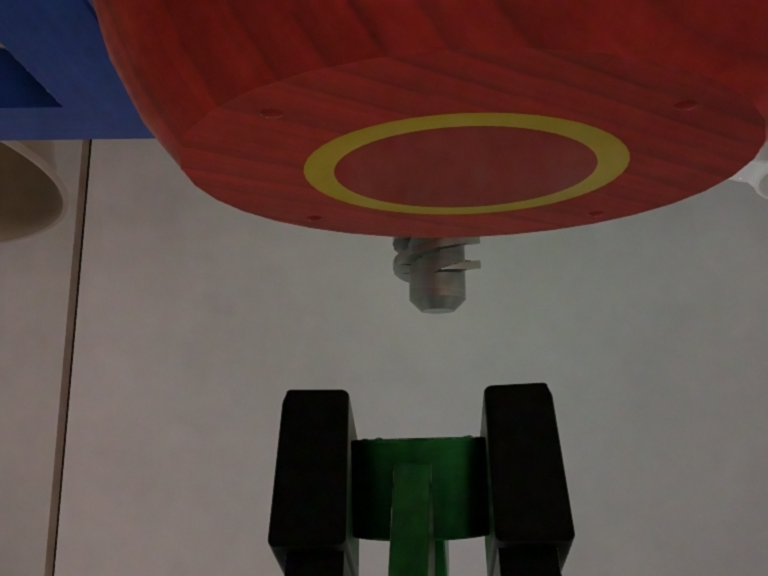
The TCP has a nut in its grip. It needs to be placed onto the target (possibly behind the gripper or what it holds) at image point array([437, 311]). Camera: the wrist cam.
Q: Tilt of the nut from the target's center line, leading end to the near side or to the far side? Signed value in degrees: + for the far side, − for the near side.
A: -3
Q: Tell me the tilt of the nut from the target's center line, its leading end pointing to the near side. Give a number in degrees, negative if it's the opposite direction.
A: 3
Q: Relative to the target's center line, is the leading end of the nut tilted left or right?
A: left
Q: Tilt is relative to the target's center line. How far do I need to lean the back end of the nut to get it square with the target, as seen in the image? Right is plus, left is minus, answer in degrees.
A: -2°
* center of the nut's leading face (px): [419, 436]
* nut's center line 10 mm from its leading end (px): [422, 523]
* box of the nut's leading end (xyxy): [343, 434, 495, 438]
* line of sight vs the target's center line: 79°
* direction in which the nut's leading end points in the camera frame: [-0.03, -0.99, 0.16]
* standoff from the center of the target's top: 15.3 mm
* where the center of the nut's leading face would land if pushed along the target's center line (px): [420, 310]
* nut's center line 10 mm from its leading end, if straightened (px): [418, 523]
